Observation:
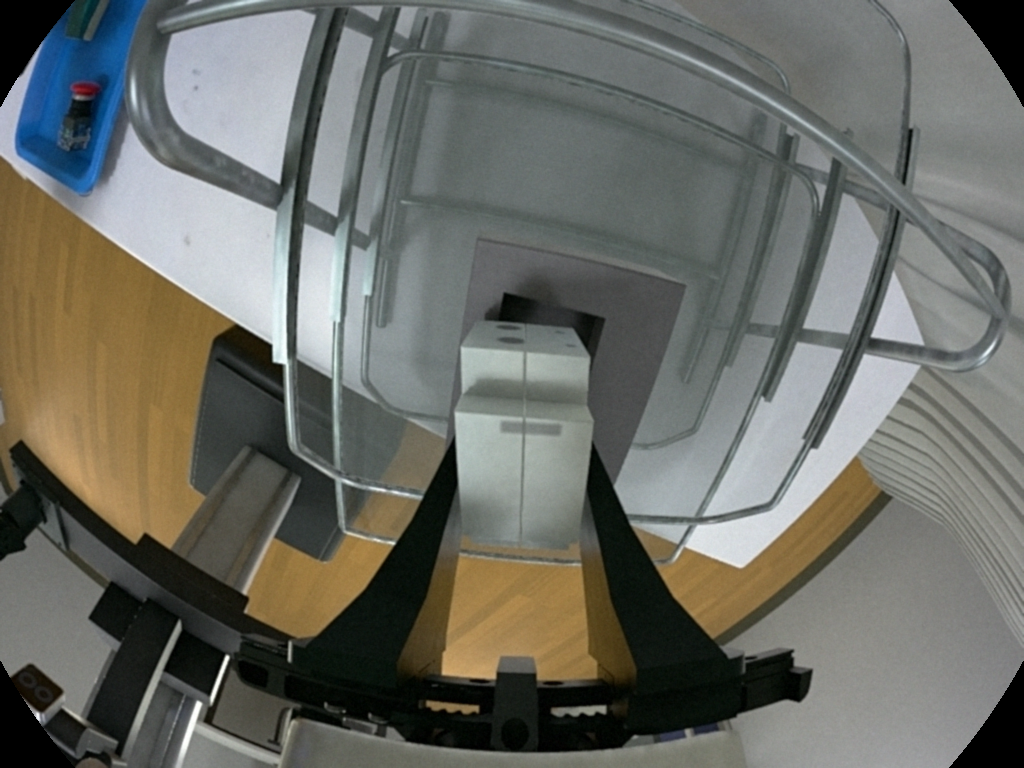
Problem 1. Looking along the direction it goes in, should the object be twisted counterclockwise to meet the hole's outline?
No.
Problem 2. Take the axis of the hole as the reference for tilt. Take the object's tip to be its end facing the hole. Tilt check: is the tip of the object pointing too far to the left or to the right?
right
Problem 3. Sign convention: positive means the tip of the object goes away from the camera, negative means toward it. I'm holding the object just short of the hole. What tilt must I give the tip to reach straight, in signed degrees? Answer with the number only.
-4
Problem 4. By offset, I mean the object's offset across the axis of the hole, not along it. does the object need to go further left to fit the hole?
no
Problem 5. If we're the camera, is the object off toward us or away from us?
away from us
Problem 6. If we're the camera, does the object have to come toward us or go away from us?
toward us
